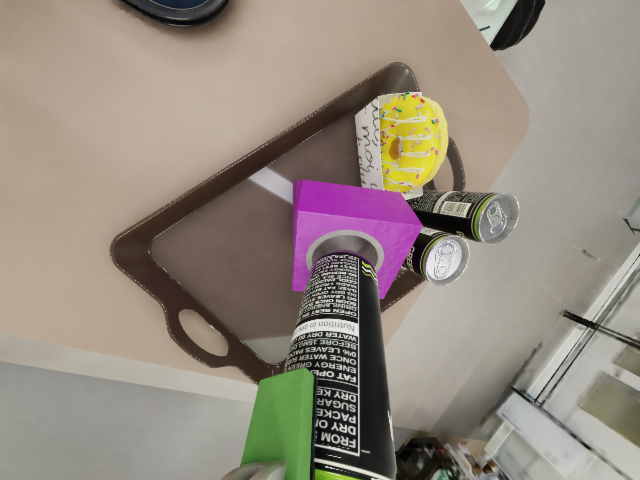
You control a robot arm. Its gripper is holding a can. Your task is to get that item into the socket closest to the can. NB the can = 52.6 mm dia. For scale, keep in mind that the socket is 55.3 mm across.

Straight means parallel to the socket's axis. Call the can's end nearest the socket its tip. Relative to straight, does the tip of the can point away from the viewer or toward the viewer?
away
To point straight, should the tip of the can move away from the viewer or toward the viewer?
toward
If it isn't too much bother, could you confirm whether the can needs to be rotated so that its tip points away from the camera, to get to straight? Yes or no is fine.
No
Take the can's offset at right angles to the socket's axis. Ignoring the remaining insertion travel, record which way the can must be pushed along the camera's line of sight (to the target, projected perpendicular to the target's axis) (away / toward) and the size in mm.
Toward, 3.1 mm
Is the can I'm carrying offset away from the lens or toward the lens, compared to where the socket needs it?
It's offset away from the lens.
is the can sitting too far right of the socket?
no
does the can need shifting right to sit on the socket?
yes
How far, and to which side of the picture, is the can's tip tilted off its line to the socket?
7.3° to the right
